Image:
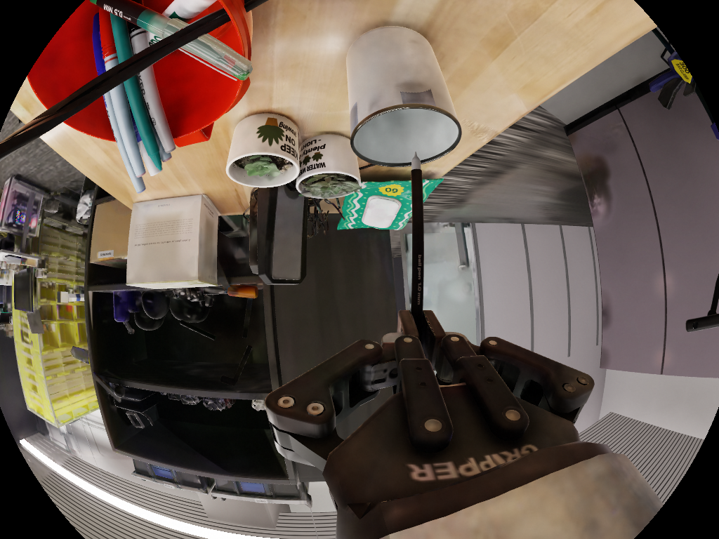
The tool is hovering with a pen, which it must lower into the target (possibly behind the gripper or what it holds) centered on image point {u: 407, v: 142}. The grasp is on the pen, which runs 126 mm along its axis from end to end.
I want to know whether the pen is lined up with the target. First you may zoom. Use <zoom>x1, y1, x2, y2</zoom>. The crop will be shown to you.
<zoom>290, 50, 490, 250</zoom>
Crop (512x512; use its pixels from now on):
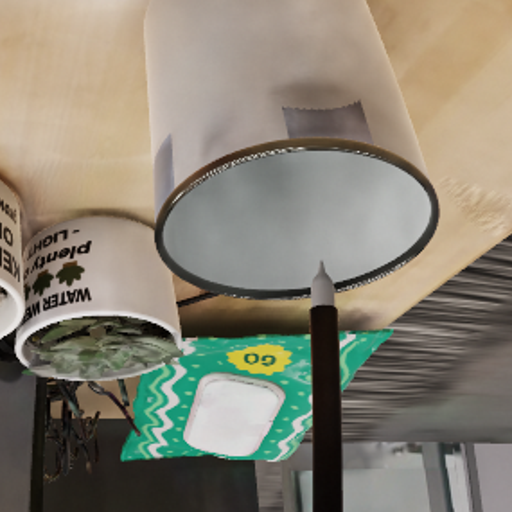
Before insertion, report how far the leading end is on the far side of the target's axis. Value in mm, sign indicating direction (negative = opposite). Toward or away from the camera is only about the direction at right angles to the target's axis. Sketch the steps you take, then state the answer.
Leading end at (321, 260), target at (299, 236)
Gap along the axis ≈ 3.6 mm
Pushed straight in, it lands at (319, 249)
Its miss has a component of 15.5 px further from the camera
Scale that way ≈ 1.95 px/mm
Offset = 15.5 / 1.95 = 7.9 mm
So: 7.9
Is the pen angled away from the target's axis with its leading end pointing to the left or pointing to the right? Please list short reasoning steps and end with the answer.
Leading end at (321, 260)
50 mm back along its center line: (327, 441)
If it were straight, that would be at (349, 438)
The difference has a component of 21.9 px to the left
At about 4.07 px/mm, that's 21.9 / 4.07 = 5.4 mm
Its back end leans asin(5.4 / 50) = 6° that way, so its leading end points to the right
So: Right
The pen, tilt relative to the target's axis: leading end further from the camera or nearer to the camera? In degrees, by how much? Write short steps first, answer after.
Leading end at (321, 260)
50 mm back along its center line: (327, 441)
If it were straight, that would be at (349, 438)
The difference has a component of 1.3 px further from the camera
At about 1.07 px/mm, that's 1.3 / 1.07 = 1.2 mm
Its back end leans asin(1.2 / 50) = 1° that way, so its leading end points nearer to the camera
So: Nearer, 1 degree
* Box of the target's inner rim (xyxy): [162, 150, 432, 298]
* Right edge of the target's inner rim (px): (434, 220)
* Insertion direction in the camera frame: [-0.07, -0.99, 0.11]
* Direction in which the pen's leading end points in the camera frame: [0.02, -1.00, 0.05]
